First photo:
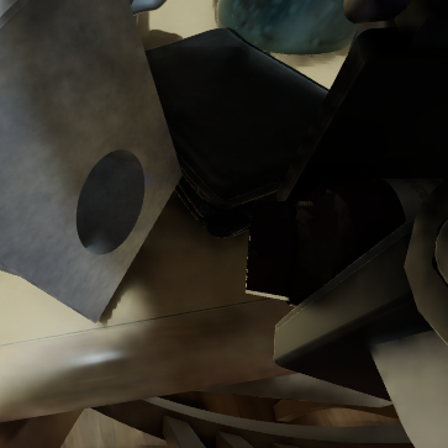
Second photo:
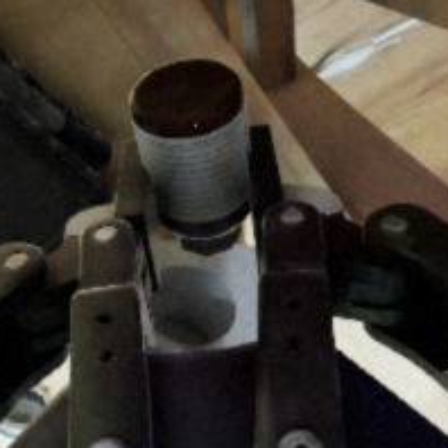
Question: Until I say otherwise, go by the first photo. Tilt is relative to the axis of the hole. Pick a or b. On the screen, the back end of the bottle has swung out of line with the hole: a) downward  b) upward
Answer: b
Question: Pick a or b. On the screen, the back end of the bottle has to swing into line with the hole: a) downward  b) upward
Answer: a
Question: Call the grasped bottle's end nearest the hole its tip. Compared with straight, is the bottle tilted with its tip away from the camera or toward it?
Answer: It's tilted with its tip toward the camera.
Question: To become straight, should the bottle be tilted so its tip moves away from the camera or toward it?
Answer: It should be tilted so its tip moves away from the camera.
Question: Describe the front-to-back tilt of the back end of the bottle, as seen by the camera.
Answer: Leaning away from the camera
